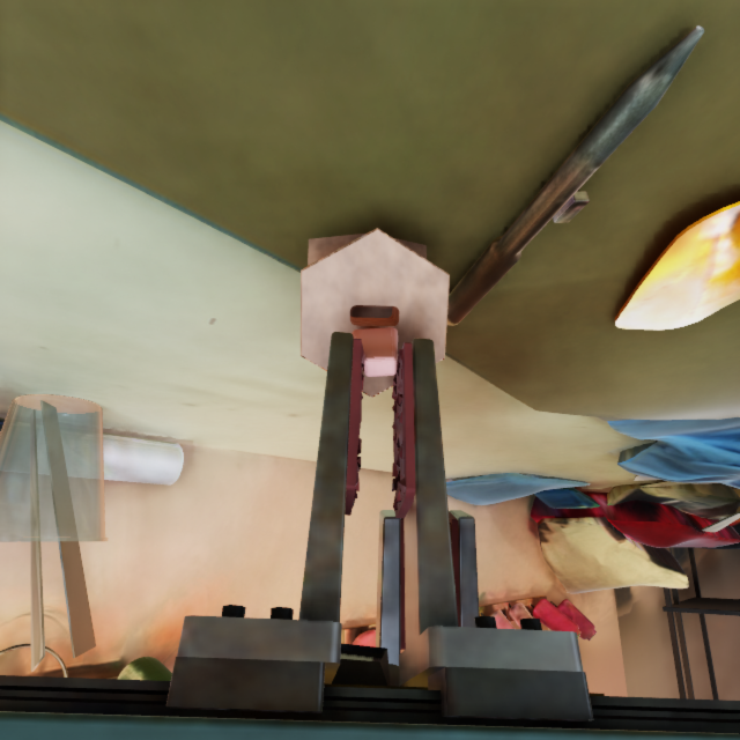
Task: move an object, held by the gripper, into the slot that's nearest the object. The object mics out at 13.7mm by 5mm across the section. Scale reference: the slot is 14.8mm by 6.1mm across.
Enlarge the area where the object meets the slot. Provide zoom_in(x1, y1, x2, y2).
zoom_in(300, 280, 420, 400)
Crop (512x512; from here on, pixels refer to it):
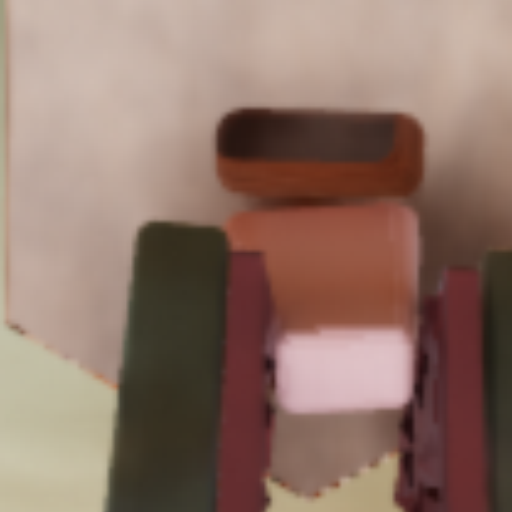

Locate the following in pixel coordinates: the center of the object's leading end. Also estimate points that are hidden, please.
(319, 237)

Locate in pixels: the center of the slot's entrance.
(320, 153)

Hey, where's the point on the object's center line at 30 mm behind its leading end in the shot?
(341, 356)

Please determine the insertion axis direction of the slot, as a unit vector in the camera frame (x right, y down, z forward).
[-0.06, -0.21, 0.98]

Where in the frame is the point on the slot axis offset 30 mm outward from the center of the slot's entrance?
(355, 214)

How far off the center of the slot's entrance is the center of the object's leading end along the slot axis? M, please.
Hard to tell when looking along the axis: probably 0.0000 to 0.0130 m. A side view would settle it.

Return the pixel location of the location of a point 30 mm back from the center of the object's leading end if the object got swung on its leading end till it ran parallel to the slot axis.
(354, 316)

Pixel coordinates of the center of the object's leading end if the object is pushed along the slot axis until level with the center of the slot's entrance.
(317, 233)

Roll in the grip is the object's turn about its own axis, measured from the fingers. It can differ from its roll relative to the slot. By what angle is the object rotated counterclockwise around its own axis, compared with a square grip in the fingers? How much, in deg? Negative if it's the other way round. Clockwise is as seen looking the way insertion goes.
8

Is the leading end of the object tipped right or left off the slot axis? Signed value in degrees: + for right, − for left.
1

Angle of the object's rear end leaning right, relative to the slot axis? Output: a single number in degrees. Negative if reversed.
-1

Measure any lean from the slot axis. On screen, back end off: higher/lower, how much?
Lower, 4°

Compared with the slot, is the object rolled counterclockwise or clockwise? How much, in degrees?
Counterclockwise, 5 deg

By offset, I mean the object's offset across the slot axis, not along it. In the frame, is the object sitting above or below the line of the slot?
Below

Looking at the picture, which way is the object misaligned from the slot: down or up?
Down
